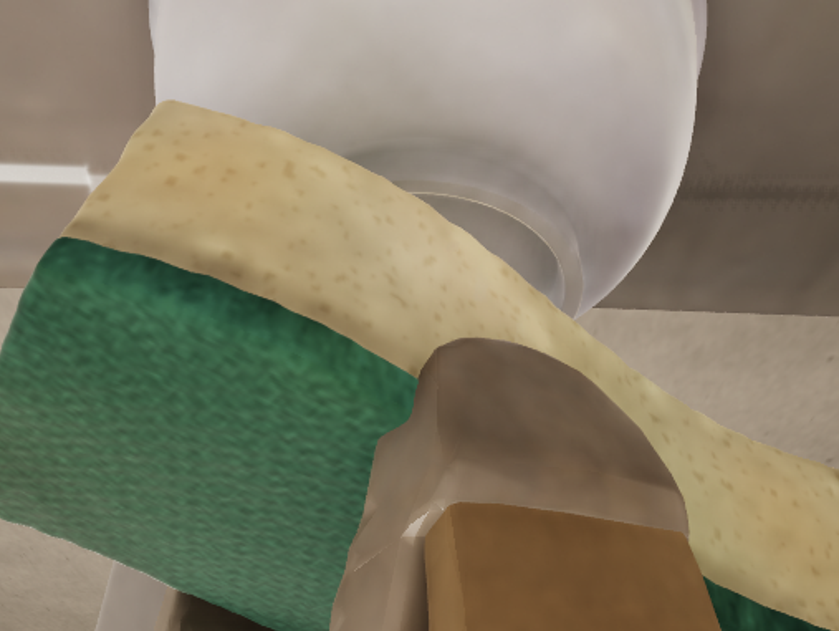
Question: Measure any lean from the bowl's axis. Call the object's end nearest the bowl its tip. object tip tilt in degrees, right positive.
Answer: 9

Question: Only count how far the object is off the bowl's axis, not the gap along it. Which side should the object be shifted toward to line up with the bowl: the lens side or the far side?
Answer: the far side

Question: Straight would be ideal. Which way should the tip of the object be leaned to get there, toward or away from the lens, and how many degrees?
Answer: Toward the lens, 2°

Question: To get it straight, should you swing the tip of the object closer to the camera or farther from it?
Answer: closer

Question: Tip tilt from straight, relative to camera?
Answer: 2° away from the camera.
